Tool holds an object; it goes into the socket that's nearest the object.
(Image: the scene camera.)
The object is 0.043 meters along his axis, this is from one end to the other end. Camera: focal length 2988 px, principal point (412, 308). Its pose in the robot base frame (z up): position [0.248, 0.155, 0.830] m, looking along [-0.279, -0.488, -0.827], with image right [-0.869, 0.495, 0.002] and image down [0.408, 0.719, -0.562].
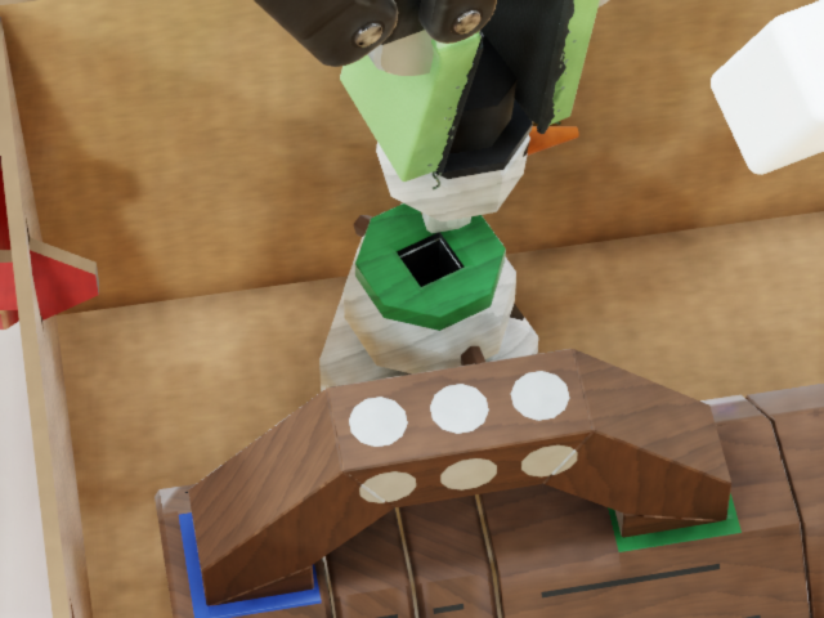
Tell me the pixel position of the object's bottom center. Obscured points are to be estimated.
(441, 219)
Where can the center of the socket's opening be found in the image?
(430, 255)
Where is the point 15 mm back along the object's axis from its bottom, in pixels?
(448, 169)
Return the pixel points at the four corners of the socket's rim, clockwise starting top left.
(390, 246), (441, 223), (470, 264), (419, 287)
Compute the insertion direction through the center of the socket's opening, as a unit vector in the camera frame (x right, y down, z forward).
[0.00, 0.56, 0.83]
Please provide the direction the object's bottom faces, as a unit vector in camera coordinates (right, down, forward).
[-0.08, 0.56, 0.83]
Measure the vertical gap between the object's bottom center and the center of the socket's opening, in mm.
0.7
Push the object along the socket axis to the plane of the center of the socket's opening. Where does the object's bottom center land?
(441, 221)
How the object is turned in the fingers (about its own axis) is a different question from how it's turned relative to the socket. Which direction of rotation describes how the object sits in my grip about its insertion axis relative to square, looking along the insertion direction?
Clockwise
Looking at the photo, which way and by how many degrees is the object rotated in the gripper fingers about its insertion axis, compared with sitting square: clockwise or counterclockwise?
clockwise, 14°
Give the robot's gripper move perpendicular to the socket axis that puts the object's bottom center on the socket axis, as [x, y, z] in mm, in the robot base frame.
[5.4, 5.4, 0.0]
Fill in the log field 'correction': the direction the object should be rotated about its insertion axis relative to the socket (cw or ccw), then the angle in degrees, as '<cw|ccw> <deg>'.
ccw 14
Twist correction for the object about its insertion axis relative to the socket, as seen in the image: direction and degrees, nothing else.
counterclockwise 14°
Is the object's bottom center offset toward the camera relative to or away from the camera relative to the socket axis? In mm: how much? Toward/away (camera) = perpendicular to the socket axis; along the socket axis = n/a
7.4 mm away
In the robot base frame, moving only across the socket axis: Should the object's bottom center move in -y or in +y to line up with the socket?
+y
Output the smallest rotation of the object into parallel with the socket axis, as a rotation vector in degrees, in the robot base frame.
[2, 4, 0]
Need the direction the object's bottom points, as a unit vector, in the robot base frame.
[0.07, -0.04, -1.00]
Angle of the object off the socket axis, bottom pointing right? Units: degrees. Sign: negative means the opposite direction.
-4
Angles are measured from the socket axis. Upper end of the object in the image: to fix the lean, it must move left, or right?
left
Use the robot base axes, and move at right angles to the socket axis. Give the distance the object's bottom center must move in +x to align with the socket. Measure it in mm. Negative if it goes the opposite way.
5.4
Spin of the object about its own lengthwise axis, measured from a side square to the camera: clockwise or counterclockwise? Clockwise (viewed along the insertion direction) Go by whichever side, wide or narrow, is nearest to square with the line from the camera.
Counterclockwise
